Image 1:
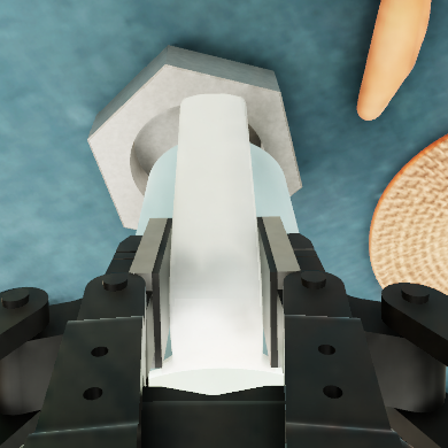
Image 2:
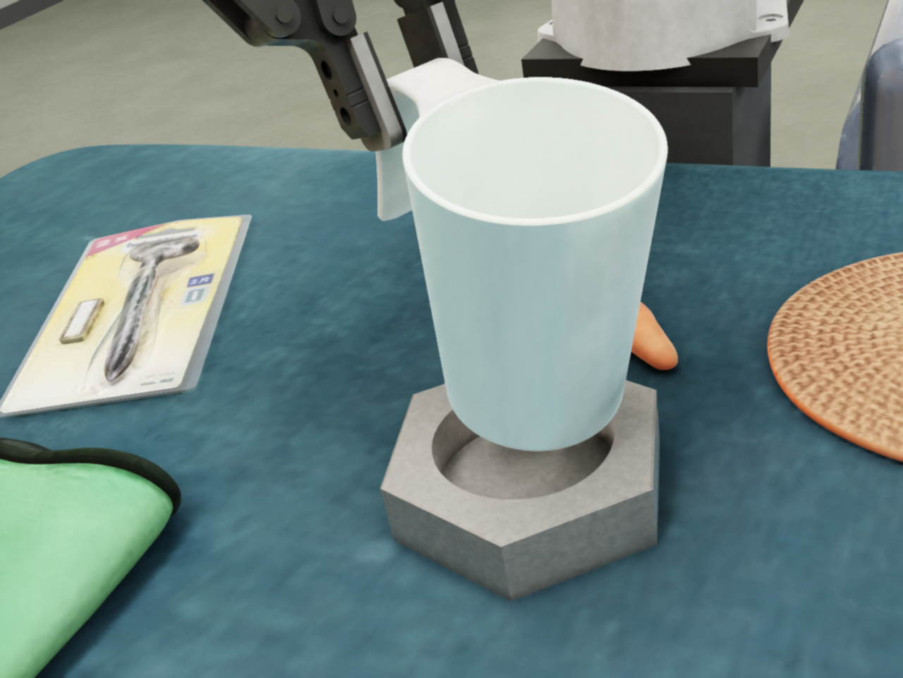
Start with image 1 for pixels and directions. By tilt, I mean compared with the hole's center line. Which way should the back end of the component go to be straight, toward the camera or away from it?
Toward the camera, by 11.8°.

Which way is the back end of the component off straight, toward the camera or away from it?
Away from the camera, by 11.8°.

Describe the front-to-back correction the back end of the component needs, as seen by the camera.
Leaning toward the camera

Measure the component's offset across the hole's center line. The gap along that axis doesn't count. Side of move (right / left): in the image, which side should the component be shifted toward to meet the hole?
Left

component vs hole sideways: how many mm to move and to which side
8.9 mm, left
